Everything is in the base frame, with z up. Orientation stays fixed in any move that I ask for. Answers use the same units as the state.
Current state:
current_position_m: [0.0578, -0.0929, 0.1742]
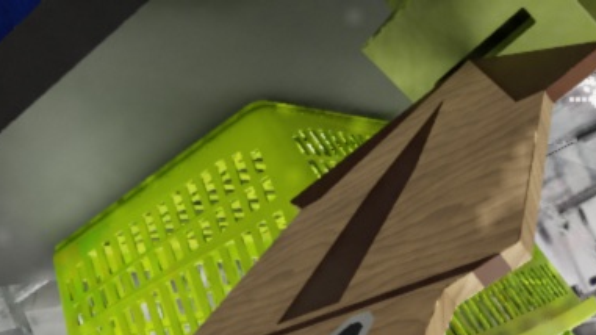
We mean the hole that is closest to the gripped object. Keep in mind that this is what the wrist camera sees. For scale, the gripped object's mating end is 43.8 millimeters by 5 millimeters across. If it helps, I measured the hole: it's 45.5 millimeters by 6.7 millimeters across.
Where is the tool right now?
[0.0578, -0.0929, 0.1742]
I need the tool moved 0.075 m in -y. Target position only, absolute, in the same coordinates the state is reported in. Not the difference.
[0.0578, -0.1679, 0.1742]
